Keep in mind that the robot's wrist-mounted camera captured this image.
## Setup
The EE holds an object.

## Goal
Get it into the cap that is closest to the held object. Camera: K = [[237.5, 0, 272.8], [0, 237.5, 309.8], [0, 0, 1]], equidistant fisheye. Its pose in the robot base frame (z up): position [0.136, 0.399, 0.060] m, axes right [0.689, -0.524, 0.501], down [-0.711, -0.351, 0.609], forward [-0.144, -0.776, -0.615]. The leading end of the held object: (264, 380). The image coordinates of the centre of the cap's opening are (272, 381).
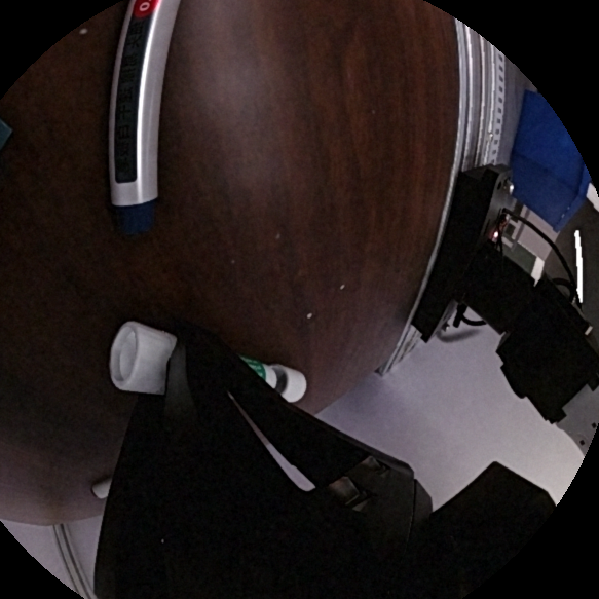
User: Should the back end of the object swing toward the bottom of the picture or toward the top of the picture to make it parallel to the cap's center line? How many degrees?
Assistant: Up, 3°

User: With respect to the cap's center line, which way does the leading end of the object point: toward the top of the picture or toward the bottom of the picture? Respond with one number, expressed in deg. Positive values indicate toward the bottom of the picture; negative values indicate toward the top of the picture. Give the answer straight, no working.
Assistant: -3

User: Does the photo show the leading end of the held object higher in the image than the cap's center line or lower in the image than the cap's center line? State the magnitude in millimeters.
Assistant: 0.0 mm

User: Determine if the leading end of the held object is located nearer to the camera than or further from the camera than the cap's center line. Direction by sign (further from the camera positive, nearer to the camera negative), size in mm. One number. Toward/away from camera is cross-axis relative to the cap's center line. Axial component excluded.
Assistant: +2.5

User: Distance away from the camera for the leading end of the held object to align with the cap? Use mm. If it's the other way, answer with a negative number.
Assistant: -2.5

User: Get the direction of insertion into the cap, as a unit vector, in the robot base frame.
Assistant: [0.00, -1.00, 0.00]

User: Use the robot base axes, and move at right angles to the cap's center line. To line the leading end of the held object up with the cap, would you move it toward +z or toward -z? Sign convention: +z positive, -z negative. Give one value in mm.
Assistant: +1.9

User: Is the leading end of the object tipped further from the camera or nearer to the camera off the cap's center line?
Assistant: Further

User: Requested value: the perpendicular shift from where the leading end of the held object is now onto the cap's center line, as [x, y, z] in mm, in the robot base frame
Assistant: [1.6, 0.0, 1.9]

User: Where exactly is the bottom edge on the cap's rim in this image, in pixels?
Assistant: (268, 397)

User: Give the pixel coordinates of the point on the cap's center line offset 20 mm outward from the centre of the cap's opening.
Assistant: (248, 376)

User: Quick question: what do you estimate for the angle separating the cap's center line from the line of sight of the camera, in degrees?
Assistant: 33°

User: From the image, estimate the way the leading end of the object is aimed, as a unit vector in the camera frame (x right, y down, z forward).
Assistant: [0.47, 0.31, 0.82]

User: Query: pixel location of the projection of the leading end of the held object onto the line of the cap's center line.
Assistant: (268, 381)

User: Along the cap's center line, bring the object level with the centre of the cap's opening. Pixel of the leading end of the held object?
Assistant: (268, 380)

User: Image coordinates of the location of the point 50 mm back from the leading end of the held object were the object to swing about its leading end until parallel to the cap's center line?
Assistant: (184, 360)
